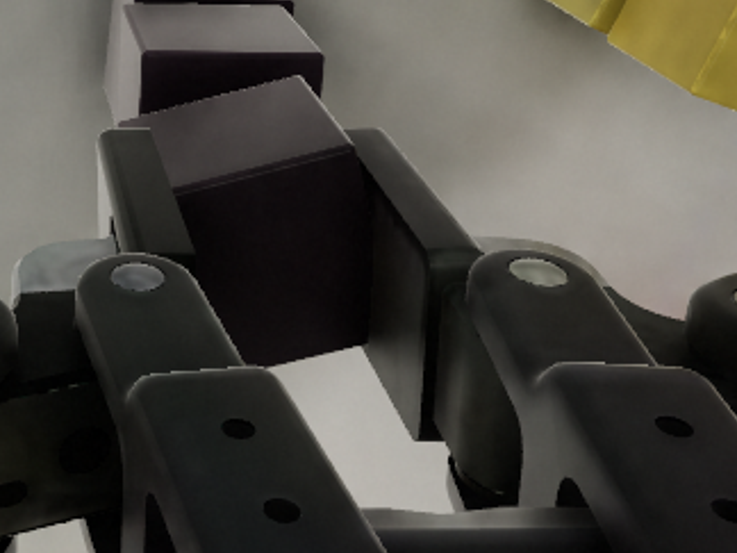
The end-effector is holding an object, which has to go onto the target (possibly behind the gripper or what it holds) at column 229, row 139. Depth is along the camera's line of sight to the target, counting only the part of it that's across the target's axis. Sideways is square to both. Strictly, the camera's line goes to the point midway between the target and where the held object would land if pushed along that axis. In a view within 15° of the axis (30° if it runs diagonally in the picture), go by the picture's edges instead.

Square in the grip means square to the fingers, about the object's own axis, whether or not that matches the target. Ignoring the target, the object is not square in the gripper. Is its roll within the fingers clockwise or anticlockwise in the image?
Anticlockwise
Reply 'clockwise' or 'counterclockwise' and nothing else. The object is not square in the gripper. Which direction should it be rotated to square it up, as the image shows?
clockwise
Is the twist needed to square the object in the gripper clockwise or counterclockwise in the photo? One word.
clockwise
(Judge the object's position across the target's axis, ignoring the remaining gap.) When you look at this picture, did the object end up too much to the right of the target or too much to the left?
left
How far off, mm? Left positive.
3 mm
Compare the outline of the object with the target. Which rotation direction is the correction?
Clockwise
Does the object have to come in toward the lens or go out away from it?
in
